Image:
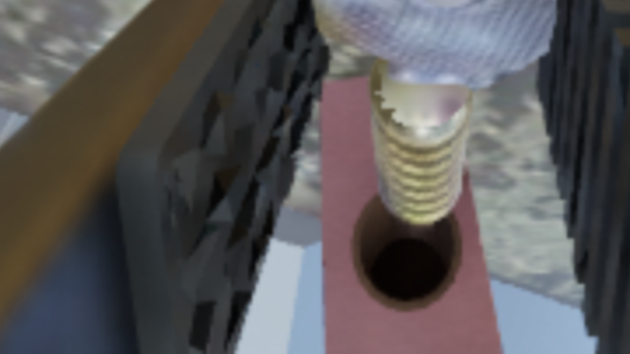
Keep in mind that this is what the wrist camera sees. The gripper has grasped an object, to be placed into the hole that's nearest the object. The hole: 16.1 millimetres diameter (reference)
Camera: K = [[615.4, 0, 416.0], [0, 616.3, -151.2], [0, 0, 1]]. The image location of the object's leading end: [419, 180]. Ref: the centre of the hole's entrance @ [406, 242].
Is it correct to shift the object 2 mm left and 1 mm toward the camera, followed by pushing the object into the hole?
Yes. It's already straight, so go ahead.
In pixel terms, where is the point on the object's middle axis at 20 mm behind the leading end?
[420, 115]
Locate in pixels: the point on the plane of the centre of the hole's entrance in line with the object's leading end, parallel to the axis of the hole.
[419, 233]
